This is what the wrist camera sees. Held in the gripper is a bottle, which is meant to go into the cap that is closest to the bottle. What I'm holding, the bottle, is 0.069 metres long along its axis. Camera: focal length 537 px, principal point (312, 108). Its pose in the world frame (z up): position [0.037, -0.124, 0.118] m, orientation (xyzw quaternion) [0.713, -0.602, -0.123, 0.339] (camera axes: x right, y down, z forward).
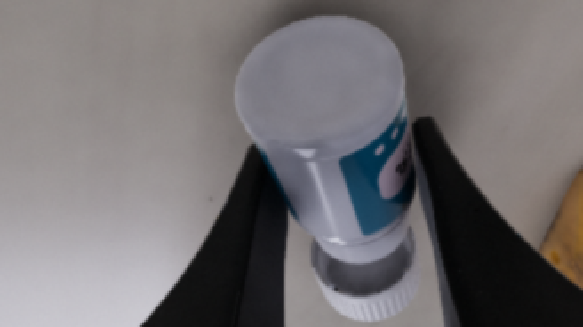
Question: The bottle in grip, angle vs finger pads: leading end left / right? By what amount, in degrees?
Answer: Right, 1°

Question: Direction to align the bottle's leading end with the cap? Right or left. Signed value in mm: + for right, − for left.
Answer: -2

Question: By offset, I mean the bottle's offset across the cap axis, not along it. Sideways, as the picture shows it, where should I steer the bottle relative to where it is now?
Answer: Further left

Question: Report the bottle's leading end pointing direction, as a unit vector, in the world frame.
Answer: [-0.87, -0.48, -0.13]

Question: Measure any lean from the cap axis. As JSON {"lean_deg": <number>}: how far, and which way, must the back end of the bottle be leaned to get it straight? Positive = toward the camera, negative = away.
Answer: {"lean_deg": -8}

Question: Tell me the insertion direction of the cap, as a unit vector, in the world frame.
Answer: [-0.88, -0.47, 0.00]

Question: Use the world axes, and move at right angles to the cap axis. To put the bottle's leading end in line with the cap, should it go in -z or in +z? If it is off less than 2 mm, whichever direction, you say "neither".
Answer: neither

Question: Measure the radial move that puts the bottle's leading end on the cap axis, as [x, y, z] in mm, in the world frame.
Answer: [-1.0, 1.9, -0.3]
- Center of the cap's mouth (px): (362, 246)
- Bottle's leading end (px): (360, 216)
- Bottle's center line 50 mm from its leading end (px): (330, 121)
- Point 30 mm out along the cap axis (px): (345, 192)
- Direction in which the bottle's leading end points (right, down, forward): [0.21, 0.61, 0.76]
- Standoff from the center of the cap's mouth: 17 mm
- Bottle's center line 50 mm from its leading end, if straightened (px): (326, 101)
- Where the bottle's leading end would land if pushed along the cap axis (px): (368, 245)
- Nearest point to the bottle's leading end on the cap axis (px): (353, 217)
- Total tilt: 8°
